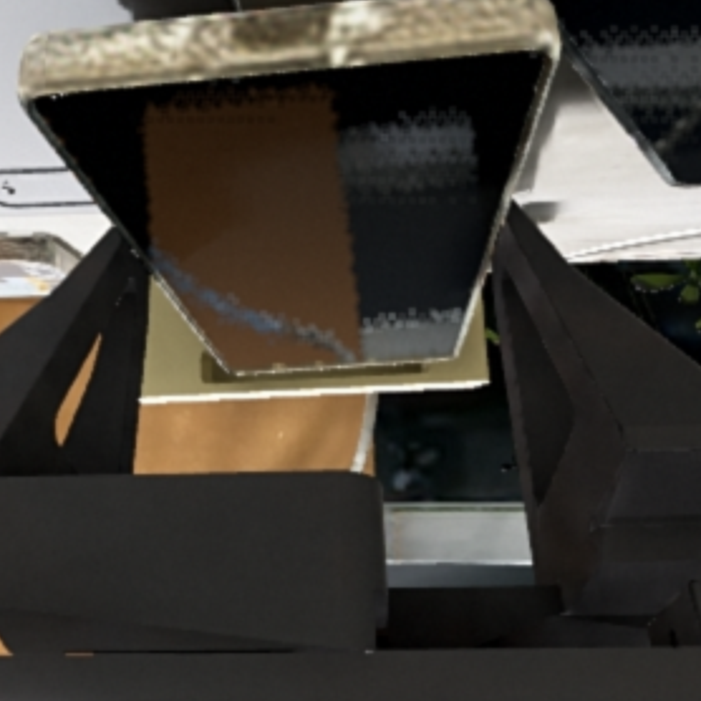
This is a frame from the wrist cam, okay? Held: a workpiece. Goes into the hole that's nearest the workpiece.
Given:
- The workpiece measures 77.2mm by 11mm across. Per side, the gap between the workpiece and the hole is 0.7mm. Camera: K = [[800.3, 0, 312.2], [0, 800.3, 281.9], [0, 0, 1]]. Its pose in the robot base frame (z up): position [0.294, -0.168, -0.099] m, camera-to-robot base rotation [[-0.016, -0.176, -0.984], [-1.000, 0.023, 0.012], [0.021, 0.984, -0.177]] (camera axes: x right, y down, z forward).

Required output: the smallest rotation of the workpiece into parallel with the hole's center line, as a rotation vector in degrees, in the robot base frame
[0, -10, -3]
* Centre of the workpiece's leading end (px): (341, 353)
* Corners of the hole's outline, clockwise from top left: (200, 348), (427, 336), (430, 373), (200, 384)

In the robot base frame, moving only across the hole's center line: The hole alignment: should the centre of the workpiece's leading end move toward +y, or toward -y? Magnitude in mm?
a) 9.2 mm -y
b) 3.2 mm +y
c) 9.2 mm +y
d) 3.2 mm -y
c
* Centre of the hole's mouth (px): (314, 360)

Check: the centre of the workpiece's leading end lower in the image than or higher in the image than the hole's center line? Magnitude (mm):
Higher, 1.8 mm

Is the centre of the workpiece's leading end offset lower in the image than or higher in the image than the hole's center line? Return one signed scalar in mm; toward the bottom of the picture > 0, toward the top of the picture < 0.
-1.8

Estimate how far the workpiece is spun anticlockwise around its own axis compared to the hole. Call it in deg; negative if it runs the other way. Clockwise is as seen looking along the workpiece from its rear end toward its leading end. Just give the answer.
1
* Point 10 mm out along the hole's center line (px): (313, 358)

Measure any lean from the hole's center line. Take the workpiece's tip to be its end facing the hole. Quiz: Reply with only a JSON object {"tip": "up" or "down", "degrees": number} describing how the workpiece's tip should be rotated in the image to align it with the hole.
{"tip": "up", "degrees": 10}

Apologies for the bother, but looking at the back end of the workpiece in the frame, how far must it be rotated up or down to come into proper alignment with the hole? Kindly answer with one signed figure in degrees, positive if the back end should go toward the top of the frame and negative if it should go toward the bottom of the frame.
-10°
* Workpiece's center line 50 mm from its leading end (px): (331, 306)
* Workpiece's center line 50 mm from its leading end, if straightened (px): (341, 337)

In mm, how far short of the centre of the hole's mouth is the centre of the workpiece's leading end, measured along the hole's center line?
Unclear when looking along the axis: about 0 to 27 mm. A side view would settle it.
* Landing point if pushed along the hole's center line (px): (341, 355)

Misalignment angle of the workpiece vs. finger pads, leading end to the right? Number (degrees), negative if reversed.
2

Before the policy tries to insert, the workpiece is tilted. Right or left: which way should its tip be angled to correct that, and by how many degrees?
Left, 3 degrees

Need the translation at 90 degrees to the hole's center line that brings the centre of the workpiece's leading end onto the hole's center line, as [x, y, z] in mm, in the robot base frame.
[-0.2, 9.2, 1.6]

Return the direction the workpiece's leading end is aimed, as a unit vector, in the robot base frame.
[-0.98, -0.06, 0.17]
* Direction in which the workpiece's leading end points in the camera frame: [0.08, 0.34, 0.94]
